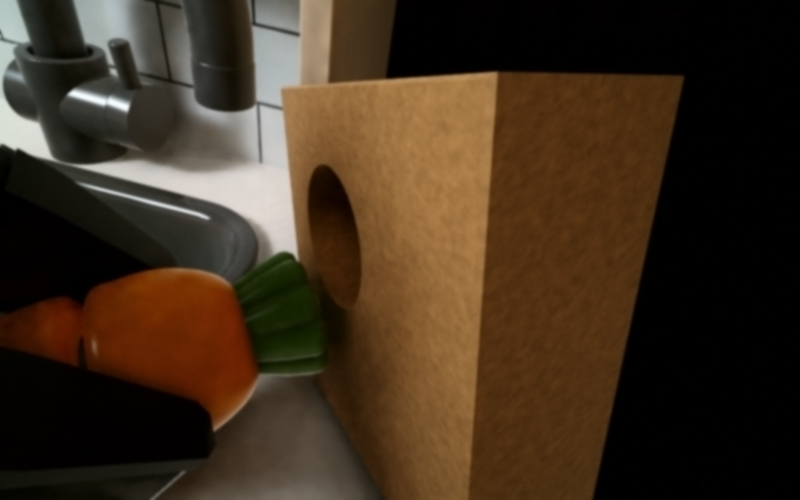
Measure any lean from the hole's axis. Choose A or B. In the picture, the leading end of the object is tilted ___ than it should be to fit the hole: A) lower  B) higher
B
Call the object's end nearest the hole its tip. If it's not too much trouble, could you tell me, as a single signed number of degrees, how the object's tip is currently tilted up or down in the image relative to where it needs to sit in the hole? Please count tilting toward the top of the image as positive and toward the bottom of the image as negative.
+4°
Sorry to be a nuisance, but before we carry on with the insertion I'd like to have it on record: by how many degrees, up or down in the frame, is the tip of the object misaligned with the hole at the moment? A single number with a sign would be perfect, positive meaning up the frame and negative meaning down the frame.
+4°
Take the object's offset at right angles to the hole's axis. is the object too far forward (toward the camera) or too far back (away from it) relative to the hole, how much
too far back, 15 mm
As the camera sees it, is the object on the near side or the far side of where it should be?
the far side
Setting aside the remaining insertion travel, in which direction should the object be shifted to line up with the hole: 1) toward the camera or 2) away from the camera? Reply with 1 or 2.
1
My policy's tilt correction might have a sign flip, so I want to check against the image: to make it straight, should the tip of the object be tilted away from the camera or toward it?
The tip should be tilted away from the camera.
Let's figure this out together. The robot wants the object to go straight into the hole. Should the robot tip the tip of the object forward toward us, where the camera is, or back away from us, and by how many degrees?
Back away from us, 2 degrees.
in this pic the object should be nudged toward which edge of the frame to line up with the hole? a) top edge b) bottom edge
a
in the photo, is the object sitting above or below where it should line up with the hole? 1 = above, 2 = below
2
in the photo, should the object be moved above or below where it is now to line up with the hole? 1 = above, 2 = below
1
